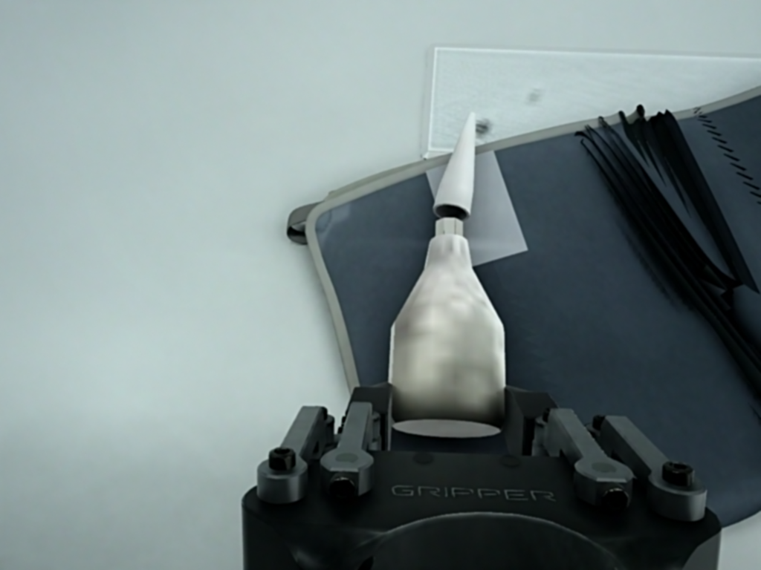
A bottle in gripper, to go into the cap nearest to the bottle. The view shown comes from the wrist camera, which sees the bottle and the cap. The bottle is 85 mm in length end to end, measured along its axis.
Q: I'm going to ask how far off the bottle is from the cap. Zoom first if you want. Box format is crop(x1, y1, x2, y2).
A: crop(370, 160, 520, 310)
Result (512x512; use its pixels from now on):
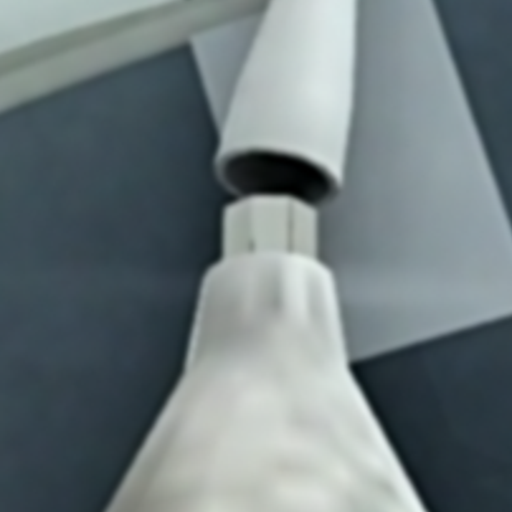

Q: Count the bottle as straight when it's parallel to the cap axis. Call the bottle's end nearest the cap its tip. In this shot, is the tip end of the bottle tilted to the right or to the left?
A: It's tilted to the left.

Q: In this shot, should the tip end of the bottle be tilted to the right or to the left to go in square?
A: It should be tilted to the right.

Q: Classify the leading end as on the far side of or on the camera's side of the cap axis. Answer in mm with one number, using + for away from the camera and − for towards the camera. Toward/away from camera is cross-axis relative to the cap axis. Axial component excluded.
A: 0.7

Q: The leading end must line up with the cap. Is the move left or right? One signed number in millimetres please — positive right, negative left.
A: -0.2

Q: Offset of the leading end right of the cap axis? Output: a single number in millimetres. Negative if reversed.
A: 0.2

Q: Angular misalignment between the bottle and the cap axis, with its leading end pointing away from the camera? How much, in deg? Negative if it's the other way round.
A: 2

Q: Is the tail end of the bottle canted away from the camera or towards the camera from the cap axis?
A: towards
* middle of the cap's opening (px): (276, 179)
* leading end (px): (269, 217)
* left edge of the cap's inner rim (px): (222, 168)
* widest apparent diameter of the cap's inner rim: 108 px
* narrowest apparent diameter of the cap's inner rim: 50 px
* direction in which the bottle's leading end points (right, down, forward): [0.06, -0.92, 0.38]
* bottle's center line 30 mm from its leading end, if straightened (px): (221, 440)
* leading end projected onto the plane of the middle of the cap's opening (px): (277, 182)
